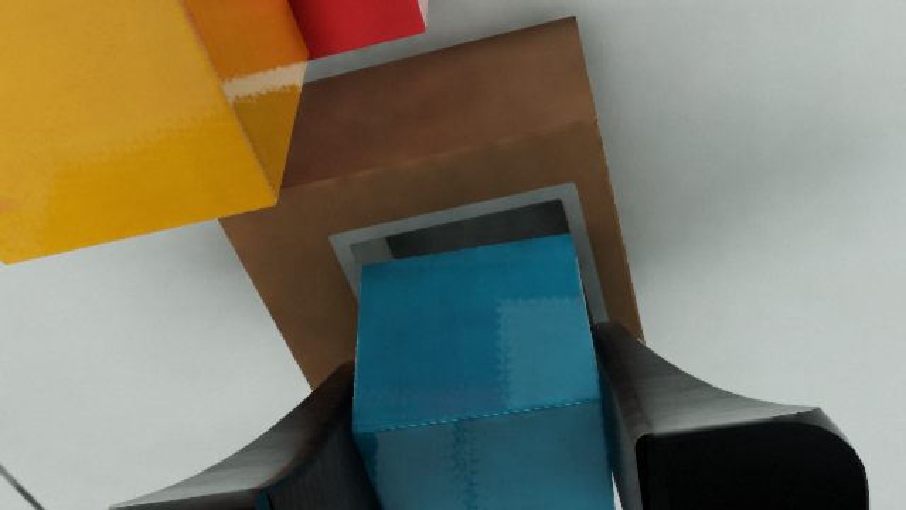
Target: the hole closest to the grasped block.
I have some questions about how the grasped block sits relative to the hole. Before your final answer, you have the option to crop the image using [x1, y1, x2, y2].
[230, 10, 730, 510]
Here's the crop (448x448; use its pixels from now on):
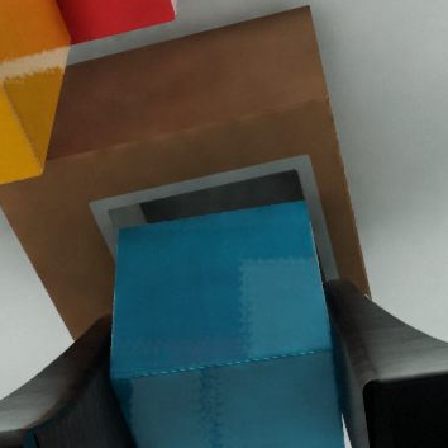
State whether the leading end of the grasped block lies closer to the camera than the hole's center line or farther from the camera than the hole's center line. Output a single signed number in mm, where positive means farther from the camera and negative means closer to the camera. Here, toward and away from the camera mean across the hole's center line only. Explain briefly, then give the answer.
Leading end at [225, 279], hole at [224, 259]
Gap along the axis ≈ 2.5 mm
Pushed straight in, it lands at [225, 271]
Its miss has a component of 11.6 px farther from the camera
Scale that way ≈ 3.31 px/mm
Offset = 11.6 / 3.31 = 3.5 mm
Final answer: 3.5
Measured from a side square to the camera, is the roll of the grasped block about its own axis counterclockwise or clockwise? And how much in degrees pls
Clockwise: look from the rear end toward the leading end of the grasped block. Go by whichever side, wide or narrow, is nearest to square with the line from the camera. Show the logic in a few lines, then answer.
Across its leading end, its midline runs from [138, 291] to [314, 266]
Square to the camera, that would run from [136, 285] to [315, 272]
So it's rolled about 6° counterclockwise
Final answer: counterclockwise, 6 degrees
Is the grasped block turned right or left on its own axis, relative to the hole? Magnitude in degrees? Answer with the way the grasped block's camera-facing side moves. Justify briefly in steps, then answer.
Across its leading end, its midline runs from [138, 291] to [314, 266]
Matched to the hole, that would run from [140, 297] to [313, 260]
So it's rolled about 5° right
Final answer: right, 5 degrees
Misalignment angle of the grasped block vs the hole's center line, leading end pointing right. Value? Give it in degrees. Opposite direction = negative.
-1
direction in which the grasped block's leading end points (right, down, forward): [-0.03, -0.66, 0.75]
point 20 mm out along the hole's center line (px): [226, 327]
